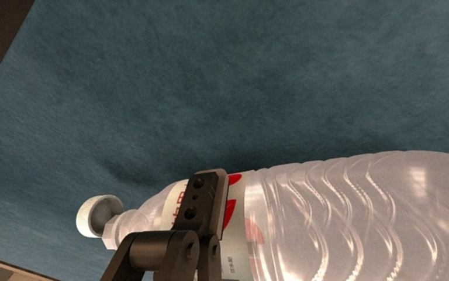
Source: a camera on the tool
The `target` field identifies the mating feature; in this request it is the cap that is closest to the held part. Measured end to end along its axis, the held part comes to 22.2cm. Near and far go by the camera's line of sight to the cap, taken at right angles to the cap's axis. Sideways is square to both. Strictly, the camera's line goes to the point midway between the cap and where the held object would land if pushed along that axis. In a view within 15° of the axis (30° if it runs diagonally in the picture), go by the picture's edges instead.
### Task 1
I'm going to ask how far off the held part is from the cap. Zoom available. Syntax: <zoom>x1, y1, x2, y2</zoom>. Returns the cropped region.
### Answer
<zoom>70, 141, 210, 281</zoom>
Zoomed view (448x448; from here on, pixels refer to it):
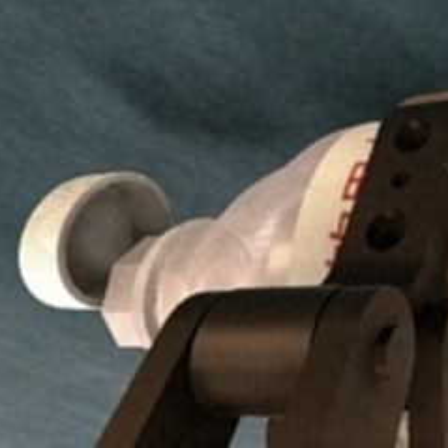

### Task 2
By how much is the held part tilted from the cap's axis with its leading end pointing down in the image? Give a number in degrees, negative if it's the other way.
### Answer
2

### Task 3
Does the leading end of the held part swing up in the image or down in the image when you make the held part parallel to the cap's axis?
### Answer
up

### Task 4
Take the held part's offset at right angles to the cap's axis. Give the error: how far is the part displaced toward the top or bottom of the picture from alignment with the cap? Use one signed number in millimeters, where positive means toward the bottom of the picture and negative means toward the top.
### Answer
+12 mm

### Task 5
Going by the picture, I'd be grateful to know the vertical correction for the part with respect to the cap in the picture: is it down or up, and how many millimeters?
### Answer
Up, 12 mm

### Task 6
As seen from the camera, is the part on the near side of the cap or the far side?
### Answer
far

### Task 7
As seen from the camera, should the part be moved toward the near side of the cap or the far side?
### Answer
near
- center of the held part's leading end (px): (149, 290)
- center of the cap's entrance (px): (119, 237)
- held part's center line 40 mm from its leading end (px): (279, 284)
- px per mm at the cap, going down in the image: 4.4
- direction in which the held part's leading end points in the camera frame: [-0.93, 0.18, 0.31]
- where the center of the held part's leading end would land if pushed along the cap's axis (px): (142, 290)
